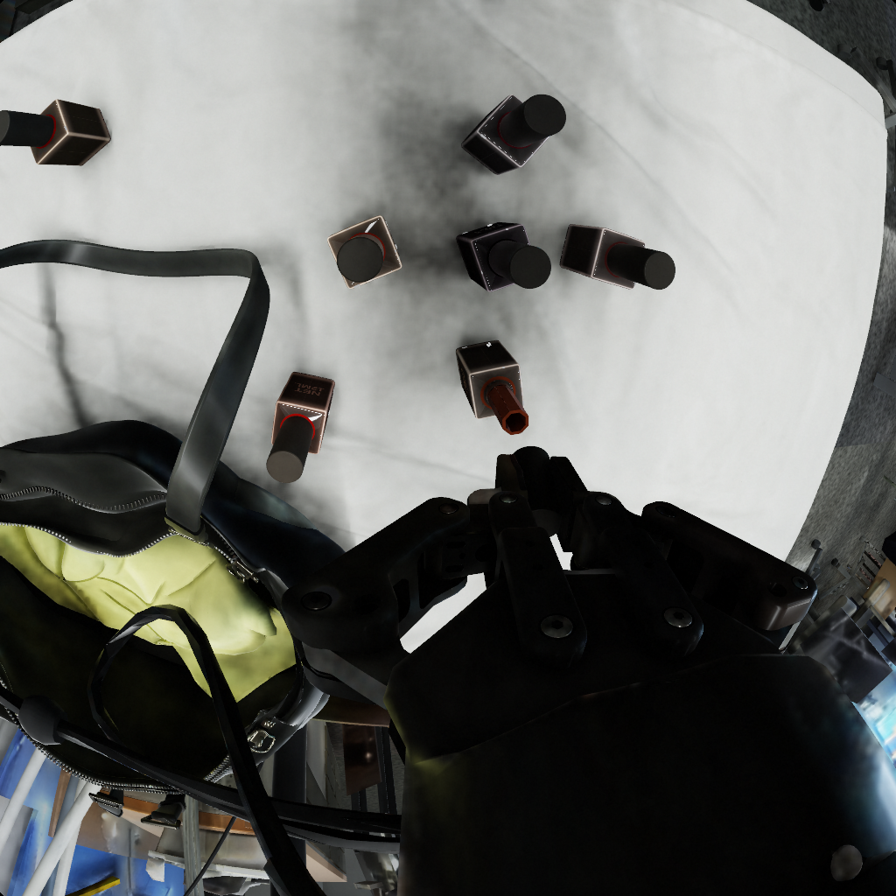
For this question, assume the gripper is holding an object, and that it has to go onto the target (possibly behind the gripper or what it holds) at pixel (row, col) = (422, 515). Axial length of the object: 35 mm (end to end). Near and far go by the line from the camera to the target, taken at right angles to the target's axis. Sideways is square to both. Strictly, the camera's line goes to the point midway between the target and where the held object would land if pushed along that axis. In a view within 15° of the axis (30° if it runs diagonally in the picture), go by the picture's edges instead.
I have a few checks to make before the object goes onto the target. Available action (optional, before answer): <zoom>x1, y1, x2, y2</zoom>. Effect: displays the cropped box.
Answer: <zoom>460, 380, 630, 550</zoom>
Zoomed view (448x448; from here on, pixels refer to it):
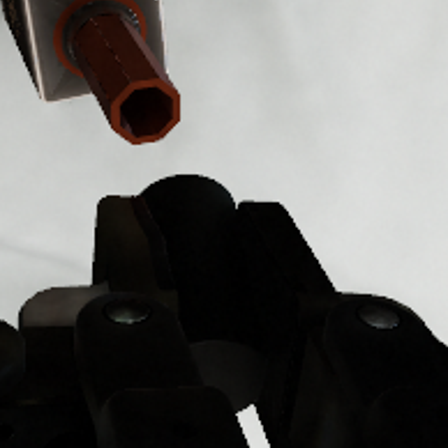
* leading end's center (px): (182, 215)
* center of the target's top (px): (146, 112)
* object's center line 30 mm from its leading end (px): (204, 357)
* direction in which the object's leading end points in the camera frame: [0.04, -0.62, 0.78]
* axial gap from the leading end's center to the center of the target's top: 2.00 cm
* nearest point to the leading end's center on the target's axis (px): (181, 171)
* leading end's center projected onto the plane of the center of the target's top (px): (148, 153)
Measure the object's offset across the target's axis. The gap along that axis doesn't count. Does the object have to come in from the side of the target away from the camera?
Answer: Yes
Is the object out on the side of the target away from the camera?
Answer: Yes
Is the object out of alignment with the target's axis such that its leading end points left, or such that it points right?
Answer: right
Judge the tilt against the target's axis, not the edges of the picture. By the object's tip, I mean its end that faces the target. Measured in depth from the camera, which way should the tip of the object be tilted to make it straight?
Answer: Away from the camera
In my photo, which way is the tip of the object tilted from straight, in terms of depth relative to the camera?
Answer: Toward the camera
